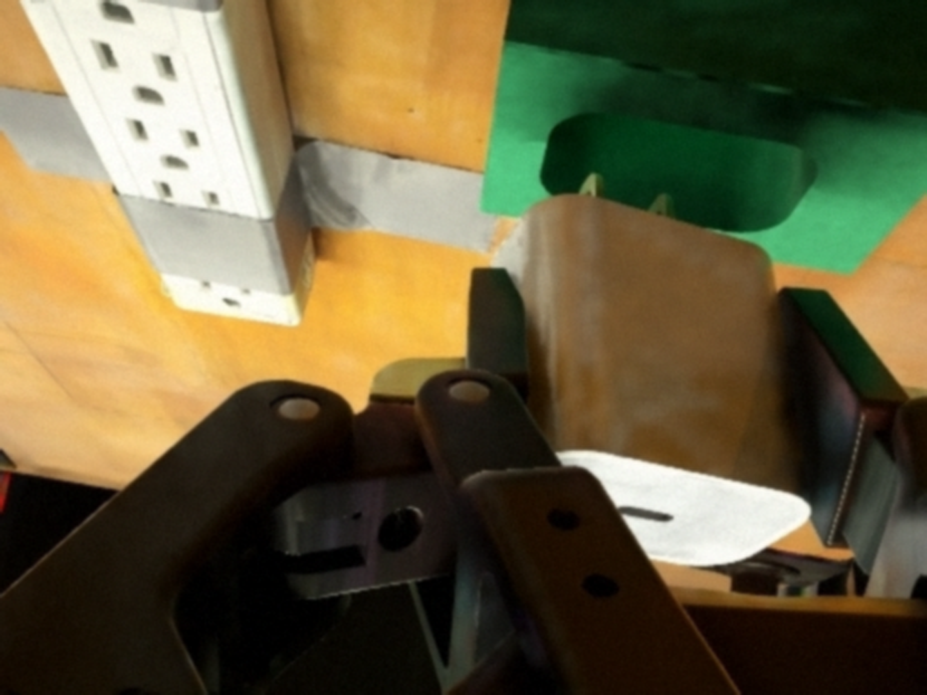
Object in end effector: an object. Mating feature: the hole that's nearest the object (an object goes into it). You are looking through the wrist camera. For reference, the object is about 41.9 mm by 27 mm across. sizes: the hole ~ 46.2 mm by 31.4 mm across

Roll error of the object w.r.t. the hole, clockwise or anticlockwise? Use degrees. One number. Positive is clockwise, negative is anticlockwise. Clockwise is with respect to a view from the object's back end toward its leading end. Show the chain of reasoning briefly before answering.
Across its leading end, its midline runs from (585, 179) to (662, 202)
Matched to the hole, that would run from (582, 187) to (667, 194)
So it's rolled about 17° clockwise
Answer: 17
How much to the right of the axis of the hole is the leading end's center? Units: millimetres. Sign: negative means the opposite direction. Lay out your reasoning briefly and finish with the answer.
Leading end at (624, 191), hole at (672, 177)
Gap along the axis ≈ 10.6 mm
Pushed straight in, it lands at (631, 136)
Its miss has a component of 45.7 px to the left
Scale that way ≈ 5.87 px/mm
Offset = 45.7 / 5.87 = 7.8 mm
Answer: -7.8
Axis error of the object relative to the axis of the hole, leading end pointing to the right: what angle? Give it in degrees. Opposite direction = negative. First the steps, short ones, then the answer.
Leading end at (624, 191)
50 mm back along its center line: (642, 463)
If it were straight, that would be at (589, 483)
The difference has a component of 50.3 px to the right
At about 7.07 px/mm, that's 50.3 / 7.07 = 7.1 mm
Its back end leans asin(7.1 / 50) = 8° that way, so its leading end points to the left
Answer: -8
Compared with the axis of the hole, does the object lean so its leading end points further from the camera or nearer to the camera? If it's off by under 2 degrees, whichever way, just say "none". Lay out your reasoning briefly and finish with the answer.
If it were straight, the object would be seen about 59° from end-on
It's seen about 49° from end-on
Its back end leans 59 - 49 = 10° nearer to the camera, so its leading end points further from the camera
Answer: Further
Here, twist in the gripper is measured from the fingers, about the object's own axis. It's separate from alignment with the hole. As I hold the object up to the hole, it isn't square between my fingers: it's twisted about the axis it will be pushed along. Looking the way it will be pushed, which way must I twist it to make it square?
Counterclockwise
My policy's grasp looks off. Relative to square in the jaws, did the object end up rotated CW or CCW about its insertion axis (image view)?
CW
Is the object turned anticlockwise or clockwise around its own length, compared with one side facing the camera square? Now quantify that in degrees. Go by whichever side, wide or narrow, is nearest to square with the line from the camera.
Clockwise, 31 degrees
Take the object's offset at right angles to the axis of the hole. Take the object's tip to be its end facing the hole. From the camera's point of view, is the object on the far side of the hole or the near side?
The near side
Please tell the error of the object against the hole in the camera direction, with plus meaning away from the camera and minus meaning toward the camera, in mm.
-11.6 mm
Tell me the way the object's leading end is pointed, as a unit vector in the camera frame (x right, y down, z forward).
[0.03, -0.84, 0.55]
